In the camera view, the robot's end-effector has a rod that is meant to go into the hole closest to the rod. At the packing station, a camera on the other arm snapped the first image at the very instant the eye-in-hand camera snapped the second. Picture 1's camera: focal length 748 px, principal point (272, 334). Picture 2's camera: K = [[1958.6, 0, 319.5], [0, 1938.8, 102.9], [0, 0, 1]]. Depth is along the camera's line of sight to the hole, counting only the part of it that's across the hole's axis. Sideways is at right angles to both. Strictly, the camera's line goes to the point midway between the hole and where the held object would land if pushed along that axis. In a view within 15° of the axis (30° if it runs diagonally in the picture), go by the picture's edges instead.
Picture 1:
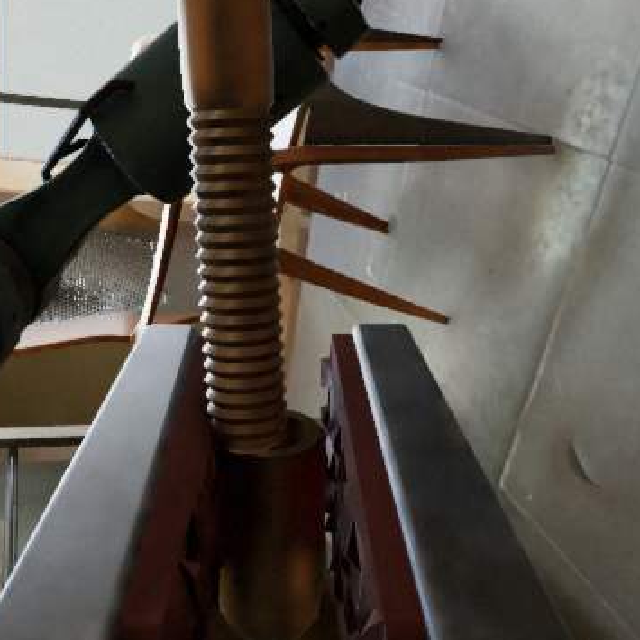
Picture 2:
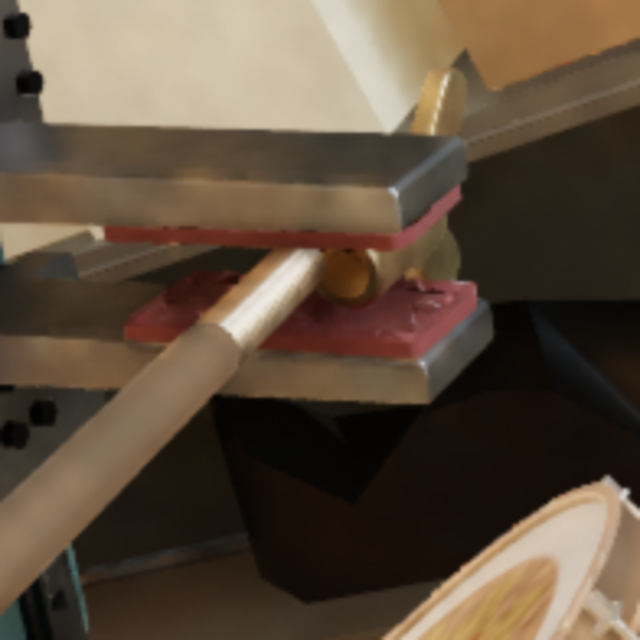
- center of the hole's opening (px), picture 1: (269, 431)
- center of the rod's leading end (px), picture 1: (249, 444)
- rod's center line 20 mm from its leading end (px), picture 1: (234, 188)
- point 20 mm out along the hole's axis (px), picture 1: (267, 197)
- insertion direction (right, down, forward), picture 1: [0.01, 0.93, 0.36]
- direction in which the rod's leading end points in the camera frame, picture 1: [0.05, 0.97, 0.22]
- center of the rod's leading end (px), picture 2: (301, 262)
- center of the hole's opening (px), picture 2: (342, 271)
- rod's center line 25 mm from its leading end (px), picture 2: (214, 346)
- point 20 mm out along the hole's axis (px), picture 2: (254, 345)
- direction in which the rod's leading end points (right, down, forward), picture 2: [0.34, -0.28, 0.90]
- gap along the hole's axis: 1 mm
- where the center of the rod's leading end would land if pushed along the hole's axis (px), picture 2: (306, 258)
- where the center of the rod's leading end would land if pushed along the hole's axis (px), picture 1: (249, 457)
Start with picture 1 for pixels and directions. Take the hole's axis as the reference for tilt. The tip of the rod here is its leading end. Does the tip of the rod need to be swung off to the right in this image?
No.
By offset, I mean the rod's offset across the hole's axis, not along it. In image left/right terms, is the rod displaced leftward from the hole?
Yes
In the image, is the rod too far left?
Yes
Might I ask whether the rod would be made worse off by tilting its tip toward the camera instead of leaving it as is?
Yes
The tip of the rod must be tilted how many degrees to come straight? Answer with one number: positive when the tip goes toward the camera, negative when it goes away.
-8°
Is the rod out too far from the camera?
No
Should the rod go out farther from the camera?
Yes
